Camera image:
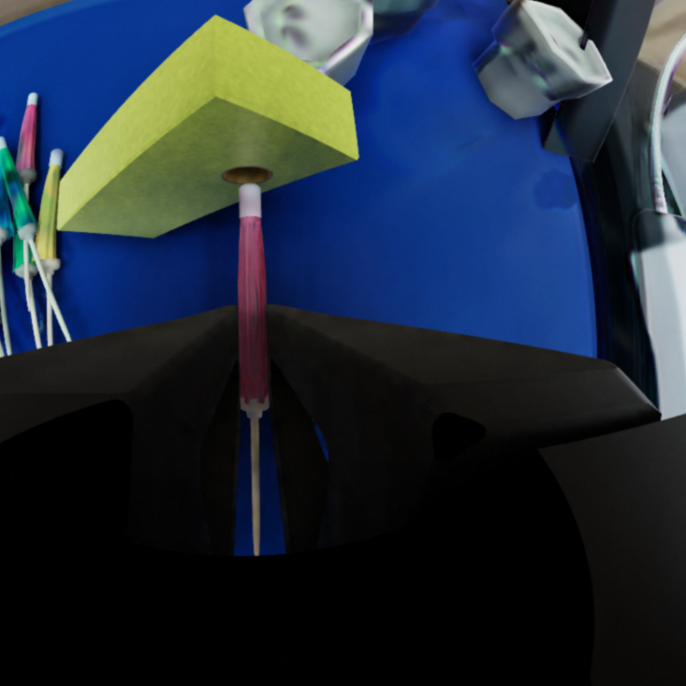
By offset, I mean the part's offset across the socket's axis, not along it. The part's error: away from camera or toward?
Away from the camera.
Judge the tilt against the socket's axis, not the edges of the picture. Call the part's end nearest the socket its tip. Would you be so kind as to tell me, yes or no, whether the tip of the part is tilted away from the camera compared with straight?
No
